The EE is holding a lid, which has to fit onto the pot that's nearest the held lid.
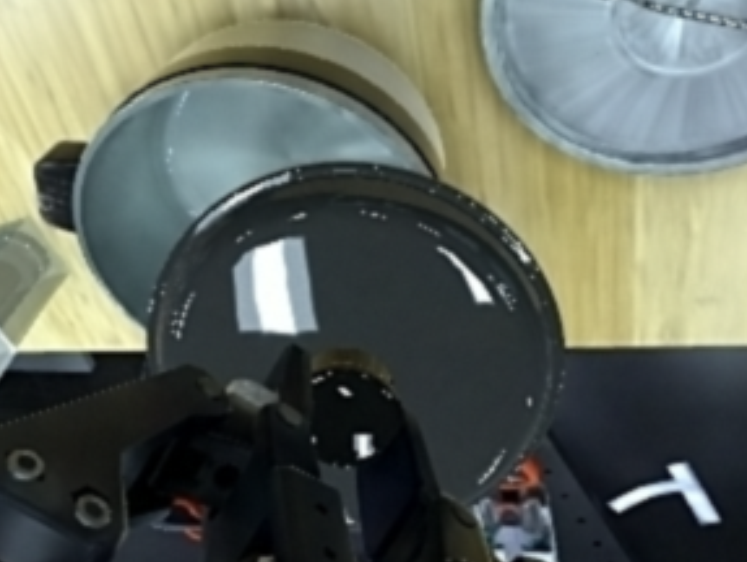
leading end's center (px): [347, 358]
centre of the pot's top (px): [254, 255]
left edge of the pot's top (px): [70, 205]
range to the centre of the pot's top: 21.7 cm
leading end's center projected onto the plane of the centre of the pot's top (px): [356, 305]
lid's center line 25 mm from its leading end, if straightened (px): [336, 431]
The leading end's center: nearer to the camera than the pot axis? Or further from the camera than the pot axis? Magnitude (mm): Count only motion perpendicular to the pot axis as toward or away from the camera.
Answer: further, 9.5 mm
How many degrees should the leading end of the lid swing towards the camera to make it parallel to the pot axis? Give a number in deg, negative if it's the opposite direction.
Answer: 17
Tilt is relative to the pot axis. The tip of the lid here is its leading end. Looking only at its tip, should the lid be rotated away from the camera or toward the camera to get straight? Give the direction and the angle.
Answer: Toward the camera, 17°
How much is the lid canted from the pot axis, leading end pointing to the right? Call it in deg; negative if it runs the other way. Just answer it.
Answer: -1
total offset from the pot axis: 36.7 mm
